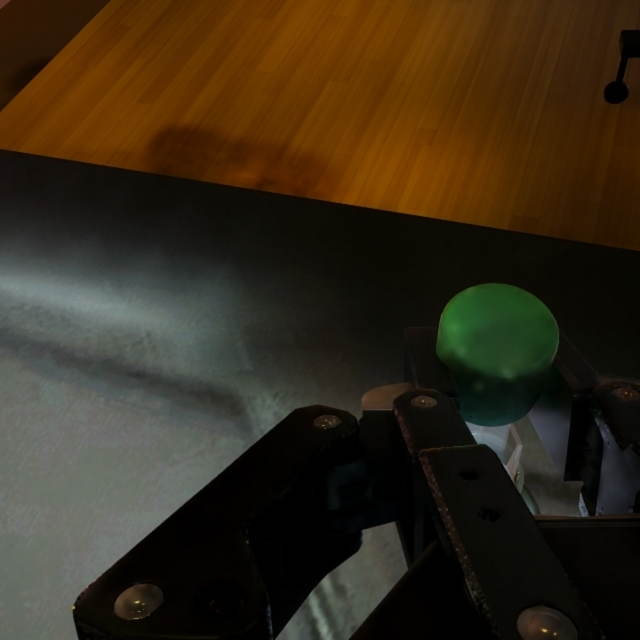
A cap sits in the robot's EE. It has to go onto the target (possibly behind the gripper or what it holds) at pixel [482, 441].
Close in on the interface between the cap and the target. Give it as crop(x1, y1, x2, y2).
crop(390, 270, 640, 520)
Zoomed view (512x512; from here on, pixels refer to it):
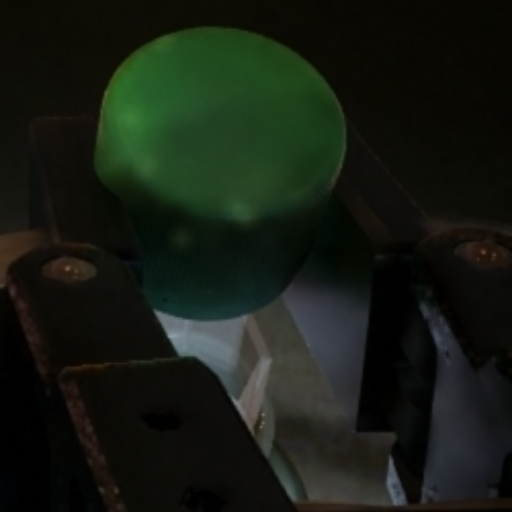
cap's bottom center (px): x=195, y=227
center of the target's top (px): x=189, y=350
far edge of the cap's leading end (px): x=206, y=141
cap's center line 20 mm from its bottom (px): x=220, y=130
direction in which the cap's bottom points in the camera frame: [0.07, 0.59, 0.81]
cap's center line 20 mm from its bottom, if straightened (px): x=206, y=131
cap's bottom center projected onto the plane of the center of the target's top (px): x=182, y=326

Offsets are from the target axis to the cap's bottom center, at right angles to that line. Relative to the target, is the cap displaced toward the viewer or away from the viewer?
Away from the viewer

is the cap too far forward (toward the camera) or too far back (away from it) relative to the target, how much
too far back, 3 mm

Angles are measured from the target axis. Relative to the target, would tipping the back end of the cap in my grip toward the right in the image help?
No

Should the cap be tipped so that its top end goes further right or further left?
left

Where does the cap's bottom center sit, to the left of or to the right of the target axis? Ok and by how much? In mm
left, 1 mm

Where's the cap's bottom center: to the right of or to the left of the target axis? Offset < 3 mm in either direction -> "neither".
neither
